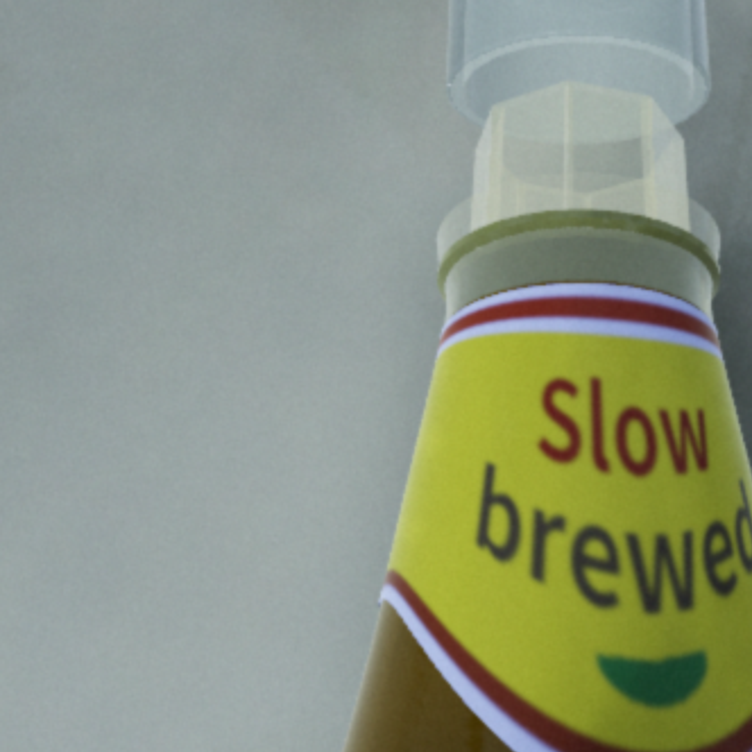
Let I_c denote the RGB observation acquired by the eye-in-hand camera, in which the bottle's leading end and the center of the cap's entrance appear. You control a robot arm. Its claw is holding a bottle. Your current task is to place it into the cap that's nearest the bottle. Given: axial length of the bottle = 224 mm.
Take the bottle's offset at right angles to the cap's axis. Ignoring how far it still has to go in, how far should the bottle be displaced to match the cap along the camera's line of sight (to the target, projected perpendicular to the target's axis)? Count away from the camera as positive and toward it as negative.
-6.8 mm
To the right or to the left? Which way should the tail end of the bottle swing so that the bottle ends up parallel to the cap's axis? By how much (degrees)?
0°
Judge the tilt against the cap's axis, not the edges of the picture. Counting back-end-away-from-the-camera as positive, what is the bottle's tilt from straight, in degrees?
-13 degrees
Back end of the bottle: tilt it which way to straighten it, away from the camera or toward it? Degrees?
Away from the camera, 13°
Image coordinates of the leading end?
(578, 144)
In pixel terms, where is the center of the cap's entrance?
(578, 96)
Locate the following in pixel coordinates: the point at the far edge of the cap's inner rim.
(578, 140)
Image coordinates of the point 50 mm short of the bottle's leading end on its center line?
(581, 553)
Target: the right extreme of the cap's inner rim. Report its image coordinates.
(693, 95)
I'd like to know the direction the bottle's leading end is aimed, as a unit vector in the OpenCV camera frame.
[-0.01, -0.87, 0.49]
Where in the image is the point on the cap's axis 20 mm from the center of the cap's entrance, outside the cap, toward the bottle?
(579, 255)
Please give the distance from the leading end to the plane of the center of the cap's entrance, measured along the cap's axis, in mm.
3.6 mm
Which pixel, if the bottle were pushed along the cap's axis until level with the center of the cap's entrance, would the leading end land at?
(578, 118)
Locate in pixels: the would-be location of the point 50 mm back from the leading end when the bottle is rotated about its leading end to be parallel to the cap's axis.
(582, 561)
